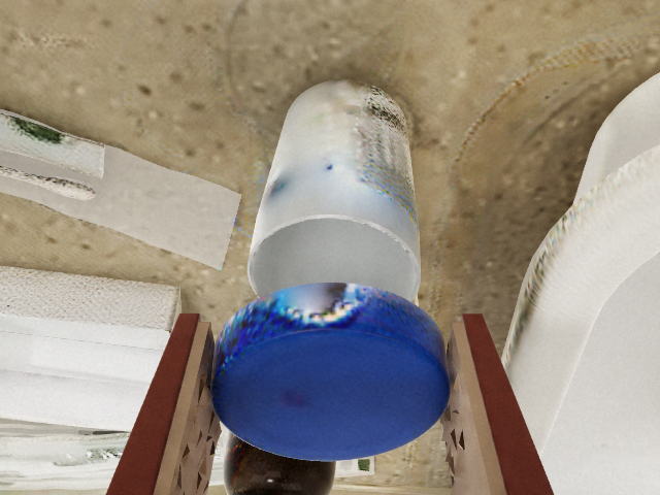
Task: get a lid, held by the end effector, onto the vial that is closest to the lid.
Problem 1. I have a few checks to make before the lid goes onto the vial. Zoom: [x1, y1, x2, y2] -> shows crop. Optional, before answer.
[110, 30, 520, 440]
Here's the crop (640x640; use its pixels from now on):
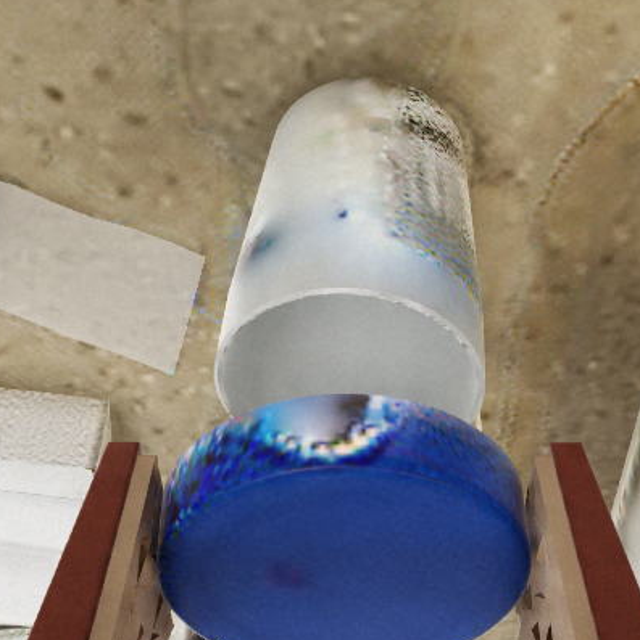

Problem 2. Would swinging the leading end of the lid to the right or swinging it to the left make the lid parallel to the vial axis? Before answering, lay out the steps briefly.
Leading end at (343, 510)
10 mm back along its center line: (344, 587)
If it were straight, that would be at (336, 587)
The difference has a component of 7.5 px to the right
At about 9.44 px/mm, that's 7.5 / 9.44 = 0.8 mm
Its tail end leans asin(0.8 / 10) = 5° that way, so its leading end points to the left
Answer: right

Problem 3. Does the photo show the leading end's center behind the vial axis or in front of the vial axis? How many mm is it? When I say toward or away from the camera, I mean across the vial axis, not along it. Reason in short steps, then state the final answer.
Leading end at (343, 510), vial at (348, 387)
Gap along the axis ≈ 27.0 mm
Pushed straight on, it lands at (356, 337)
Its miss has a component of 50.6 px toward the viewer
Scale that way ≈ 5.18 px/mm
Offset = 50.6 / 5.18 = 9.8 mm
Answer: in front, 9.8 mm

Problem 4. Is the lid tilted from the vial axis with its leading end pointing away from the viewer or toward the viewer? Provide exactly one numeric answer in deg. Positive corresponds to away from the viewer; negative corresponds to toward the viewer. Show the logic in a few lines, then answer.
If it were straight, the lid would be seen about 54° from end-on
It's seen about 54° from end-on
Its tail end leans 54 - 54 = 0°
Answer: 0

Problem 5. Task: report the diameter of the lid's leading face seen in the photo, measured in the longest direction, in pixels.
361 px

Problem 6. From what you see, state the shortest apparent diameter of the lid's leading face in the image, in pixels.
215 px

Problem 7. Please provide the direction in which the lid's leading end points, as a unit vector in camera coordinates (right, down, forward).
[-0.02, -0.71, 0.70]

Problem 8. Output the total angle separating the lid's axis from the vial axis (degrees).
5°
